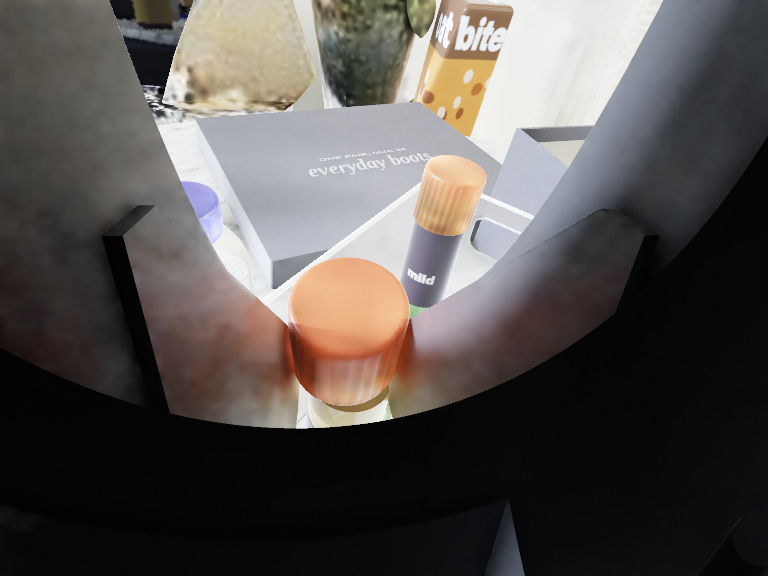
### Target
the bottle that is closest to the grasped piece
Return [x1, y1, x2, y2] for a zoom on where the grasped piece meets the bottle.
[230, 260, 460, 490]
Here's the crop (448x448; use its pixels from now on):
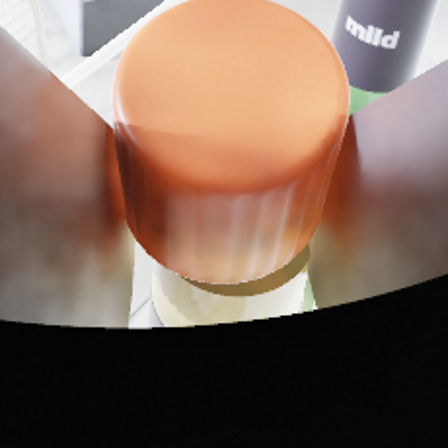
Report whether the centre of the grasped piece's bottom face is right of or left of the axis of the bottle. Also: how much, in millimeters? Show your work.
Bottom at [224, 187], bottle at [236, 225]
Gap along the axis ≈ 10.8 mm
Pushed straight on, it lands at [217, 240]
Its miss has a component of 16.8 px left
Scale that way ≈ 7.93 px/mm
Offset = 16.8 / 7.93 = 2.1 mm
So: left, 2.1 mm
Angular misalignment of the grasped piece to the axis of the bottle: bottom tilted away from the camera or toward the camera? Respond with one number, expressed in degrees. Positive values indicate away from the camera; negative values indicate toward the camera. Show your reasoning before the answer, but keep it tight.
Bottom at [224, 187]
20 mm back along its center line: [233, 91]
If it were straight, that would be at [238, 64]
The difference has a component of 24.7 px toward the camera
At about 7.1 px/mm, that's 24.7 / 7.1 = 3.5 mm
Its back end leans asin(3.5 / 20) = 10° that way, so its bottom points away from the camera
So: 10
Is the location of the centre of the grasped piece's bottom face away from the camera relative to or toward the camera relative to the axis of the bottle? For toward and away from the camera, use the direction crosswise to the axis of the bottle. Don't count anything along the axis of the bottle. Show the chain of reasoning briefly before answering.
Bottom at [224, 187], bottle at [236, 225]
Gap along the axis ≈ 10.8 mm
Pushed straight on, it lands at [217, 240]
Its miss has a component of 17.5 px toward the camera
Scale that way ≈ 6.63 px/mm
Offset = 17.5 / 6.63 = 2.6 mm
So: toward
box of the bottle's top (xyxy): [157, 162, 316, 296]
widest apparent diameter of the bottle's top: 159 px
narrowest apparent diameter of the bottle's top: 133 px
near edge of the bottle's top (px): [228, 296]
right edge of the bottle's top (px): [316, 234]
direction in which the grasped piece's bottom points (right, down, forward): [-0.11, 0.59, 0.80]
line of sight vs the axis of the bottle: 36 deg
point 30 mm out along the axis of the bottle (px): [260, 55]
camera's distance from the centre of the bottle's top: 11.2 cm
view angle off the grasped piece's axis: 28 deg
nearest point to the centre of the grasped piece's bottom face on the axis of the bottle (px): [244, 171]
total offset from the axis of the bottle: 3.4 mm
